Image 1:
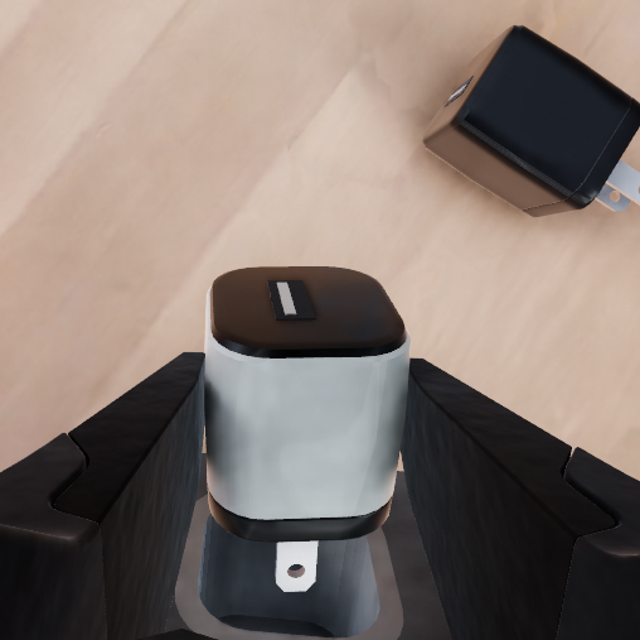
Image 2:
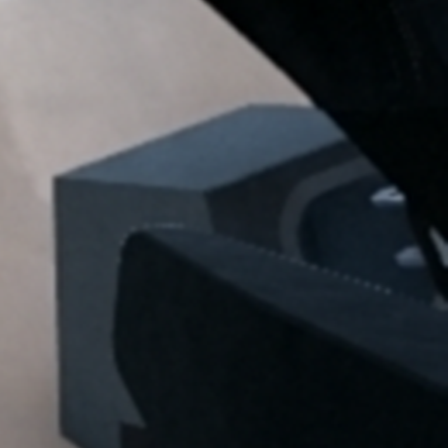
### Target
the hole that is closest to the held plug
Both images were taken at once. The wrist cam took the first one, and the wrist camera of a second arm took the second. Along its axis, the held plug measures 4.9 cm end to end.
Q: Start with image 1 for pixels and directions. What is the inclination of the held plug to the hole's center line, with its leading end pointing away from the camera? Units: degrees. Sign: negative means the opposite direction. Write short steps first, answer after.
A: If it were straight, the held plug would be seen about 50° from end-on
It's seen about 45° from end-on
Its back end leans 50 - 45 = 5° closer to the camera, so its leading end points farther from the camera
Answer: +5
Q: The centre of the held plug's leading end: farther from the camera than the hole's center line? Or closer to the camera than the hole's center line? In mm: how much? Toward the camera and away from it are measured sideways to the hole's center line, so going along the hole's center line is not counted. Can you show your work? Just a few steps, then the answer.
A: Image 1: leading end at [289, 557], hole at [287, 560]
Image 2: leading end at [390, 226], hole at [368, 258]
Let g be the gap along the axis, d the offset away from image 1's camera, and s the offset to the right in image 1
s ≈ 0.3 mm
In image 1 it looks 0.6 mm out along the axis: 0.76 g + 0.65 d = 0.6
In image 2 it looks -7.0 mm across the axis (down is positive): 0.96 d + 0.29 s = -7.0
Solving: g = 7.1 mm, d = -7.4 mm
Answer: Closer, 7.4 mm
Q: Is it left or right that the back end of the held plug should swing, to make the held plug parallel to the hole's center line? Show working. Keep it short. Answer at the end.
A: Leading end at [289, 557]
30 mm back along its center line: [297, 409]
If it were straight, that would be at [309, 402]
The difference has a component of 11.0 px left
At about 6.31 px/mm, that's 11.0 / 6.31 = 1.7 mm
Its back end leans asin(1.7 / 30) = 3° that way, so its leading end points right
Answer: Right
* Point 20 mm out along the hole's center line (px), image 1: [299, 467]
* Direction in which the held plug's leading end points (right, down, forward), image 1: [-0.02, 0.94, 0.34]
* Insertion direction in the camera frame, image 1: [-0.09, 0.96, 0.28]
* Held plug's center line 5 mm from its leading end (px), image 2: [412, 226]
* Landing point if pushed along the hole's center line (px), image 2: [361, 223]
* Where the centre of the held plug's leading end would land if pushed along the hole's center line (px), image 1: [285, 590]
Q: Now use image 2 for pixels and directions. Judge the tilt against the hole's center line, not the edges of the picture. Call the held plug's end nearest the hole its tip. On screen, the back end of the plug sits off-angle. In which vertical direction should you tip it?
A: Down
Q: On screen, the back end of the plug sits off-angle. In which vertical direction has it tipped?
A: Up
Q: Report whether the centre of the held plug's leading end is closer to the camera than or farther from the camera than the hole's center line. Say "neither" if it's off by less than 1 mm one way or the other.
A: Closer
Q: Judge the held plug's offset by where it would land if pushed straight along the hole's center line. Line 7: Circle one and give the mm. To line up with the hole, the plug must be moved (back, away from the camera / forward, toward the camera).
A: Back, away from the camera, 2.4 mm
